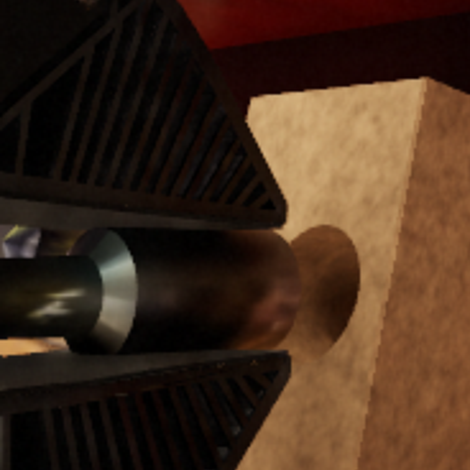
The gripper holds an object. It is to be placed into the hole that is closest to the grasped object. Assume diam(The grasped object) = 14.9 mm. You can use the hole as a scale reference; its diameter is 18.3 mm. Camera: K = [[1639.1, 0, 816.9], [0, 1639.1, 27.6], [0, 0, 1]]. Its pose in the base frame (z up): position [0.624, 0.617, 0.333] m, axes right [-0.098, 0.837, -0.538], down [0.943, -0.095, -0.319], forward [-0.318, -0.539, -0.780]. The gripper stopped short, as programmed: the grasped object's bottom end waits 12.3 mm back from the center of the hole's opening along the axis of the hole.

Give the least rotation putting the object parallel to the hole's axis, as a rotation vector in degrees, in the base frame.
[-1, -13, 0]
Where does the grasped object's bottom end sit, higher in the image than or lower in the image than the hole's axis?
lower
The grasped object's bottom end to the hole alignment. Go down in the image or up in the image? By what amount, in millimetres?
up, 1 mm
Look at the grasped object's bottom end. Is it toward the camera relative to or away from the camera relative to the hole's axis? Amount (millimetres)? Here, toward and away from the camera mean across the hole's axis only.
toward, 6 mm
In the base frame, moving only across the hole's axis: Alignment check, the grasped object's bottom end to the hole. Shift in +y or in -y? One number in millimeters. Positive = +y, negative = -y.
-6
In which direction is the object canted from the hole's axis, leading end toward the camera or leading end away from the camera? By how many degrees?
away, 1.4 deg
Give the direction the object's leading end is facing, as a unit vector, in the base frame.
[-0.22, 0.01, -0.98]
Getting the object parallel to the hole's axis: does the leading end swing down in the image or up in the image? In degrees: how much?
down, 12.5 deg
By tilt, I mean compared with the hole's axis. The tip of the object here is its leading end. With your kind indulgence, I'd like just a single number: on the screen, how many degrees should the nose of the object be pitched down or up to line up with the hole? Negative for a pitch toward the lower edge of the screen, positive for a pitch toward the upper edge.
-12.5°
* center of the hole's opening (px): (309, 294)
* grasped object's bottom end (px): (260, 290)
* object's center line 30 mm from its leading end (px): (24, 297)
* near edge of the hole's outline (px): (355, 305)
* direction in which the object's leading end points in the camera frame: [0.56, 0.10, 0.82]
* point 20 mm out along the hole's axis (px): (180, 262)
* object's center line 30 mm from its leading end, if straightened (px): (35, 235)
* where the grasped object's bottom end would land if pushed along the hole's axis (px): (337, 309)
